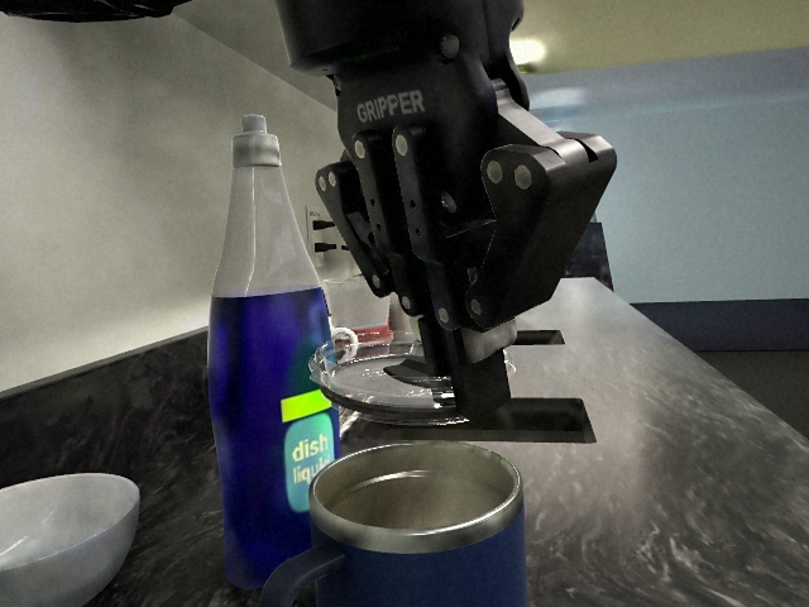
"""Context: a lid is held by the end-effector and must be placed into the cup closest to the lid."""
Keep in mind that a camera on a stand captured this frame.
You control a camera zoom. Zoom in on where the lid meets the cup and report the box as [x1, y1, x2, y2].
[210, 260, 550, 600]
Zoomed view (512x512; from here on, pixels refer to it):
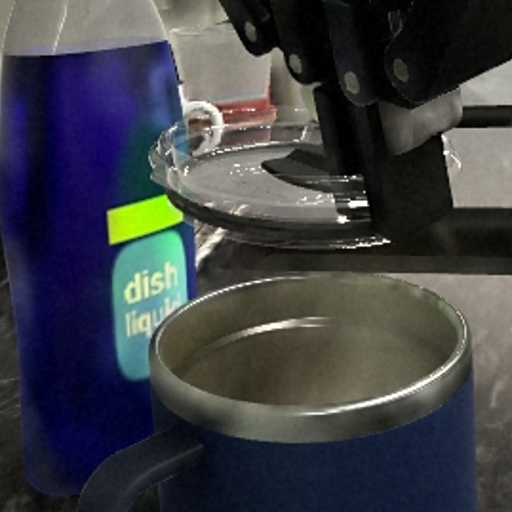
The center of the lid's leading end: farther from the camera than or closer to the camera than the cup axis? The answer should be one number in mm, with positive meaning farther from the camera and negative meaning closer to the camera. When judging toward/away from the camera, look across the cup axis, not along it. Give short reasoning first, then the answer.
Lower end at [304, 199], cup at [309, 327]
Gap along the axis ≈ 32.1 mm
Pushed straight in, it lands at [310, 303]
Its miss has a component of 24.6 px farther from the camera
Scale that way ≈ 1.41 px/mm
Offset = 24.6 / 1.41 = 17.4 mm
So: 17.4
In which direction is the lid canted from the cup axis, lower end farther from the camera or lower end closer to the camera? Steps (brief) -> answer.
If it were straight, the lid would be seen about 74° from end-on
It's seen about 72° from end-on
Its tail end leans 74 - 72 = 2° closer to the camera, so its lower end points farther from the camera
So: Farther
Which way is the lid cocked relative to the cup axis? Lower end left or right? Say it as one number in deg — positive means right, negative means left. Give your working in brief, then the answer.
Lower end at [304, 199]
10 mm back along its center line: [305, 166]
If it were straight, that would be at [302, 165]
The difference has a component of 2.8 px right
At about 3.4 px/mm, that's 2.8 / 3.4 = 0.8 mm
Its tail end leans asin(0.8 / 10) = 5° that way, so its lower end points left
So: -5
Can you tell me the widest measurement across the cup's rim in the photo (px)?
300
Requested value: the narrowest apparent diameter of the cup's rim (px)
129
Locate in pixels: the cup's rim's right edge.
[458, 319]
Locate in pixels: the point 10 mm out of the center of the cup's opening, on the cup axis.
[307, 293]
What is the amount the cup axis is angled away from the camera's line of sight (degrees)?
66
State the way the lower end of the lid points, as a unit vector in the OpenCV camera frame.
[-0.03, 0.99, 0.16]
